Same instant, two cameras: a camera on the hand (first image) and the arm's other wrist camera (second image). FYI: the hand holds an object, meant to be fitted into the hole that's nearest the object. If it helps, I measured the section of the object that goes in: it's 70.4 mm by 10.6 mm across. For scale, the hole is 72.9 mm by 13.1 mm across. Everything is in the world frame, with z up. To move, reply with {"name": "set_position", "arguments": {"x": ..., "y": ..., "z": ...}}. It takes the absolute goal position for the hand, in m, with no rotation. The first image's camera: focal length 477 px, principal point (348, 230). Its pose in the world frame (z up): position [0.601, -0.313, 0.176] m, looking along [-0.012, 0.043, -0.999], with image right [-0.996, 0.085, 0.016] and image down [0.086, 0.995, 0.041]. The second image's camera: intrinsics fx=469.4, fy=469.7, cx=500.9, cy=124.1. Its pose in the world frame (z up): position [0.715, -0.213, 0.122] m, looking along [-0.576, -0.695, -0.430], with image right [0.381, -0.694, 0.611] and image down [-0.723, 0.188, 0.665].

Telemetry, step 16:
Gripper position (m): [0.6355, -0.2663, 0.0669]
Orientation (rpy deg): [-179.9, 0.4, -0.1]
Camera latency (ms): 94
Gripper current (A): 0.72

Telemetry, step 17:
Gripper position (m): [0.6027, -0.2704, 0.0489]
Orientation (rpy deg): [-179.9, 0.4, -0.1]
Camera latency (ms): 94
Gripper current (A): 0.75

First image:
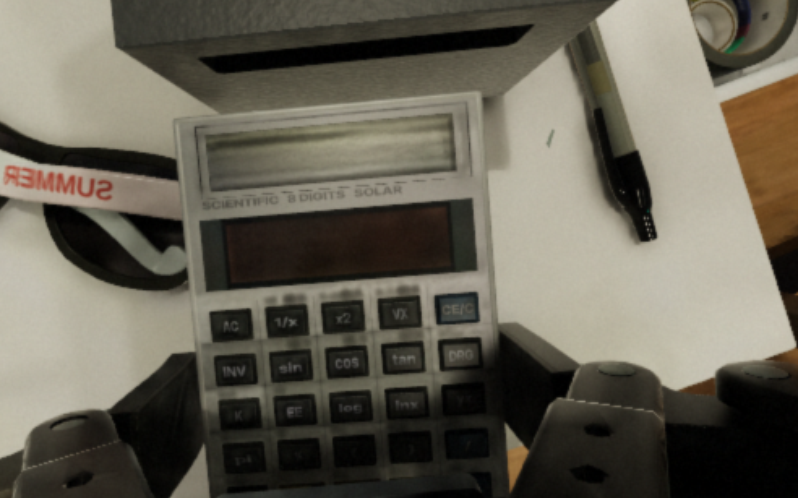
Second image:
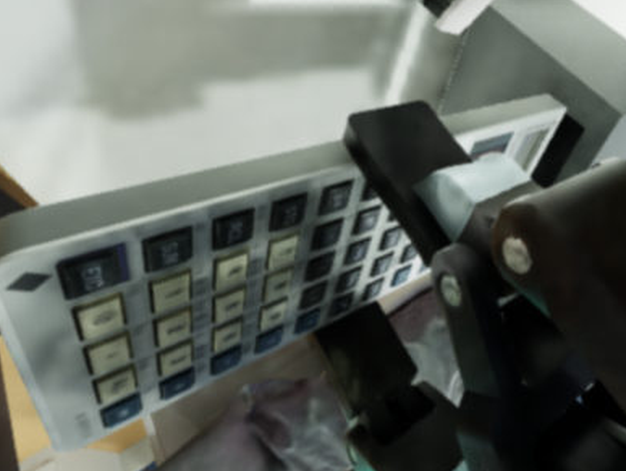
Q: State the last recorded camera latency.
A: 94 ms

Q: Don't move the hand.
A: {"name": "set_position", "arguments": {"x": 0.6027, "y": -0.2704, "z": 0.0489}}

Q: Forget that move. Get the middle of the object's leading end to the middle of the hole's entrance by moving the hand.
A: {"name": "set_position", "arguments": {"x": 0.5931, "y": -0.2819, "z": 0.0522}}
